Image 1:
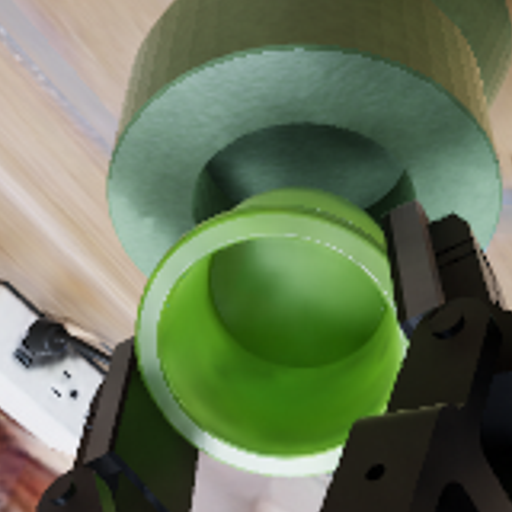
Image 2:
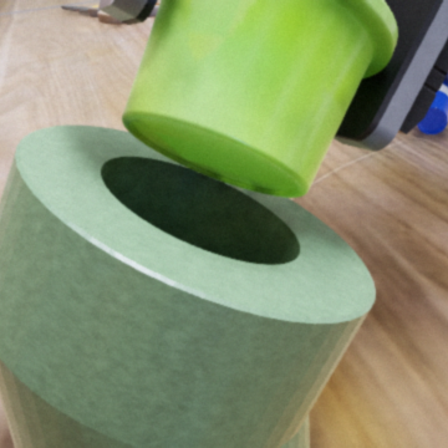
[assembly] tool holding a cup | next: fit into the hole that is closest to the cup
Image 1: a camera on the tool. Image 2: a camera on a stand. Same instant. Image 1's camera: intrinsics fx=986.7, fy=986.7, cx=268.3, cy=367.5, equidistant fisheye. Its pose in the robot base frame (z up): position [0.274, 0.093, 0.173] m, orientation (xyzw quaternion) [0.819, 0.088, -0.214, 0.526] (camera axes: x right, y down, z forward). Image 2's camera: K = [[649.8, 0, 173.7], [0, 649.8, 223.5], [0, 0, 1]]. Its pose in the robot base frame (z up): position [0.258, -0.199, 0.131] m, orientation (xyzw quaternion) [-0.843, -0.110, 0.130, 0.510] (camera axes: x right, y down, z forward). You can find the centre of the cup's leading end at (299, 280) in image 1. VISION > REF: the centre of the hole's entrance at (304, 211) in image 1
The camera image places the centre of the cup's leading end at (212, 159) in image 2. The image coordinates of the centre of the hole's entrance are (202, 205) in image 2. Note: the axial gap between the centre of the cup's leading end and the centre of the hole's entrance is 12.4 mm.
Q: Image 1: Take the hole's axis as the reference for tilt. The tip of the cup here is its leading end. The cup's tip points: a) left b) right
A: b
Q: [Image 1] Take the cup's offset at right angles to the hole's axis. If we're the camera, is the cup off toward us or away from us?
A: away from us
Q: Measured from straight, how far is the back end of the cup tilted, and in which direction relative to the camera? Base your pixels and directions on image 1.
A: 26°, toward the camera
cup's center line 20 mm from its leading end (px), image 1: (288, 318)
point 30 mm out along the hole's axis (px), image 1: (302, 321)
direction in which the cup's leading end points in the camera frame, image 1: [0.13, -0.44, 0.89]
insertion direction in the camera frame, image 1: [0.03, -0.79, 0.61]
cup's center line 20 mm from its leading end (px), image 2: (248, 70)
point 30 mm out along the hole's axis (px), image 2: (258, 77)
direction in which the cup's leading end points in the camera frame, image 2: [-0.38, 0.92, -0.10]
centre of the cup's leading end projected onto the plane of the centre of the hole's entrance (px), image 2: (189, 212)
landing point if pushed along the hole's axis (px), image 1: (300, 237)
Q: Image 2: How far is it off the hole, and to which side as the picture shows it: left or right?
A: 1.9 mm to the left
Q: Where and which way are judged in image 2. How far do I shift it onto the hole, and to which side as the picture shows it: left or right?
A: 1.9 mm to the right
